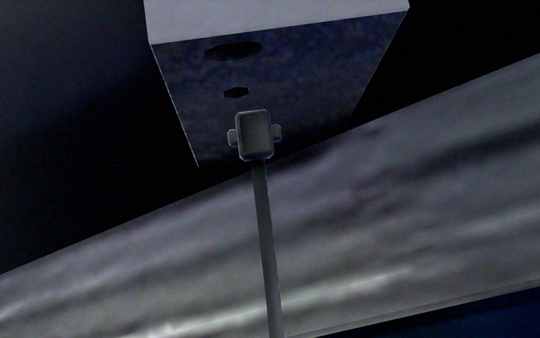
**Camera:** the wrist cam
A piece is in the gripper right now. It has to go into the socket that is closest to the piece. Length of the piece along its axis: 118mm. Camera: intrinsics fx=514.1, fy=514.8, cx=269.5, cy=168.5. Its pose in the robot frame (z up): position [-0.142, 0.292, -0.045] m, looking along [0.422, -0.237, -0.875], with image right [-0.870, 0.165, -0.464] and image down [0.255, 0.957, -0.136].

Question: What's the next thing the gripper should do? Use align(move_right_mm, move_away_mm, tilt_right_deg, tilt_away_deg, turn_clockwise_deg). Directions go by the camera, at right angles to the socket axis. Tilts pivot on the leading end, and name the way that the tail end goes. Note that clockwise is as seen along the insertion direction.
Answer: align(-1.7, 0.7, 5, -8, 0)
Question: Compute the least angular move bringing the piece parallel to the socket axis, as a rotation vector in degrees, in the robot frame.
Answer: [4, 0, 8]
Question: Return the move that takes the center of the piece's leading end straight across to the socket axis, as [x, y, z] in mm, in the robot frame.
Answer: [1.8, 0.0, 0.2]
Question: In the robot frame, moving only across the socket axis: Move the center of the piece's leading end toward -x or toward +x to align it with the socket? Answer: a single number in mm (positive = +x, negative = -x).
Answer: 1.8
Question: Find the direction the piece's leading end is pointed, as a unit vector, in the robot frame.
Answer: [-0.15, -0.99, 0.07]
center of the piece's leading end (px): (252, 112)
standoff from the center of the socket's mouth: 14.3 mm
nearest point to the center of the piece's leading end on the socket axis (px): (244, 114)
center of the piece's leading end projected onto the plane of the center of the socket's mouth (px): (241, 49)
